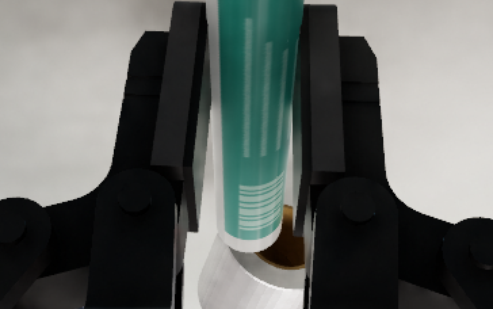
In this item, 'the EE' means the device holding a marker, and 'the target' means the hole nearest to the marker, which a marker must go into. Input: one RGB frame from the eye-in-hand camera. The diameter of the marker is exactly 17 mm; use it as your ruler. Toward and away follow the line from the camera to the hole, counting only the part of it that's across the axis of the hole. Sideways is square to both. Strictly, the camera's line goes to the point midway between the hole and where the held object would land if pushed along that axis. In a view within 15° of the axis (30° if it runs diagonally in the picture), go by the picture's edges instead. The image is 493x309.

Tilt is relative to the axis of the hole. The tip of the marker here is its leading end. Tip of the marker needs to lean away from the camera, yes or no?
No
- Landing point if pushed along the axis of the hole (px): [242, 238]
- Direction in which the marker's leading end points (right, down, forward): [0.03, 0.51, 0.86]
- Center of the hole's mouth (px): [283, 235]
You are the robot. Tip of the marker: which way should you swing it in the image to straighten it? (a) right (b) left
b
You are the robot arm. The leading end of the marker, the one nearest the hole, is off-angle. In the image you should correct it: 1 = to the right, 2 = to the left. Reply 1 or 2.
2
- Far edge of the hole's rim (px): [295, 210]
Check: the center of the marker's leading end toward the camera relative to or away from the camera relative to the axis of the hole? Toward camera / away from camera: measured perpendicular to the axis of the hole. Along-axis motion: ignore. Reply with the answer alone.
Toward
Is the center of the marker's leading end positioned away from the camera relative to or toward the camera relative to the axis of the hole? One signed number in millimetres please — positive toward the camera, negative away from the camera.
7.3
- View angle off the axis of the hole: 39°
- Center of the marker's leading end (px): [248, 223]
